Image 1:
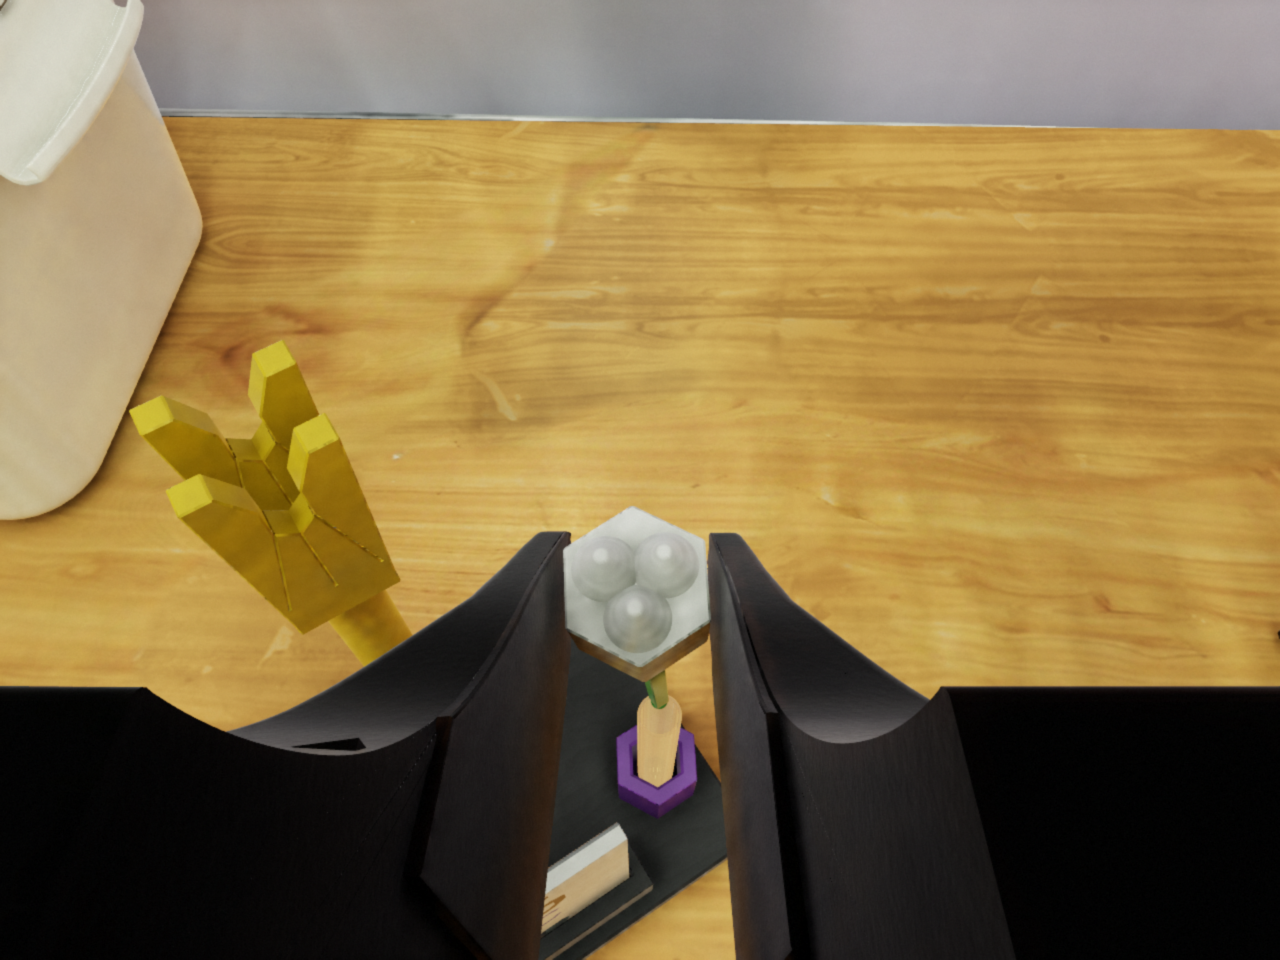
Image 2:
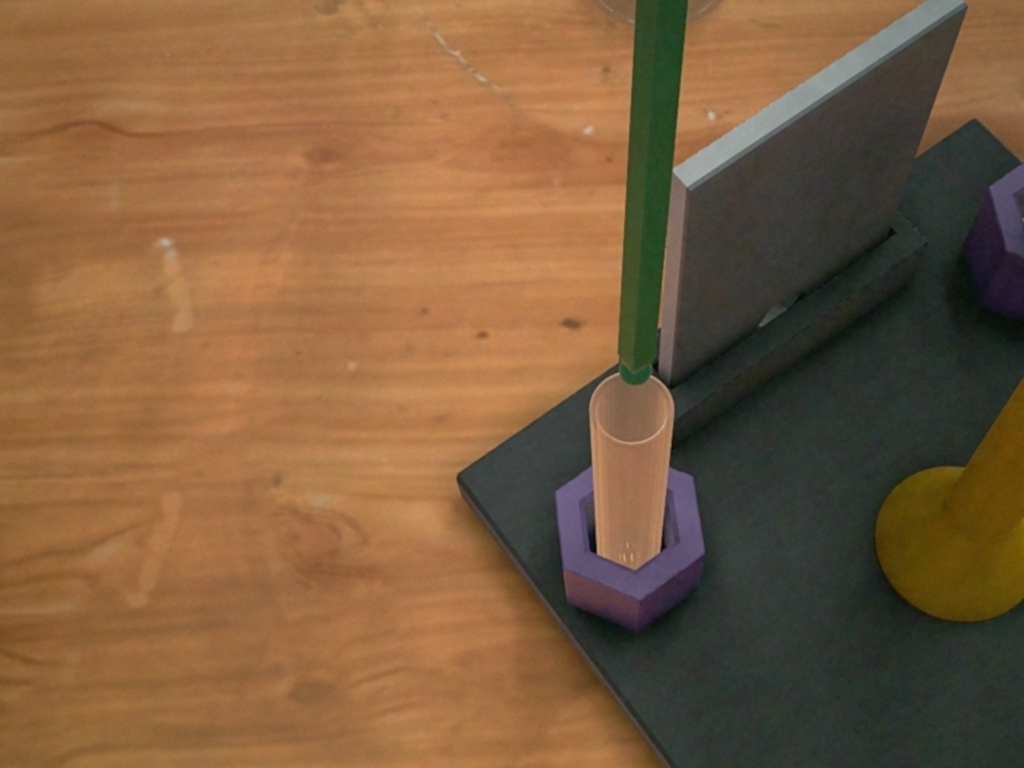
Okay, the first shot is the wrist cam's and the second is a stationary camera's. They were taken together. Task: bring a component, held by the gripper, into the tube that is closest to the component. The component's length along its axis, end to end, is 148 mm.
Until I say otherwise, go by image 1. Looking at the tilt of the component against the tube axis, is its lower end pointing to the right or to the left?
right

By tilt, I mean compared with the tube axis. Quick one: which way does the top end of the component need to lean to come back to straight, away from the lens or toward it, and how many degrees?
Away from the lens, 10°

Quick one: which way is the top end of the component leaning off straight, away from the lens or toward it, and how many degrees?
Toward the lens, 10°
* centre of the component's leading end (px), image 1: [659, 701]
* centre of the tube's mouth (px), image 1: [659, 714]
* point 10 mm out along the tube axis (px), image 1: [660, 704]
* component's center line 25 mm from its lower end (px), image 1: [657, 690]
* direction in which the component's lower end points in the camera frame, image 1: [0.04, 0.33, 0.94]
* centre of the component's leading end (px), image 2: [634, 378]
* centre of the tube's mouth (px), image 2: [631, 408]
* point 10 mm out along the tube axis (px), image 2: [632, 381]
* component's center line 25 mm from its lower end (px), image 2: [642, 268]
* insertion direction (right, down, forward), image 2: [0.07, 0.40, 0.91]
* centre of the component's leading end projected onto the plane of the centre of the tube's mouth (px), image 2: [633, 411]
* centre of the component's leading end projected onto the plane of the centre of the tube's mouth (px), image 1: [658, 713]

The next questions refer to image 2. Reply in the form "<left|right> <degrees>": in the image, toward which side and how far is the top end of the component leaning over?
right 2
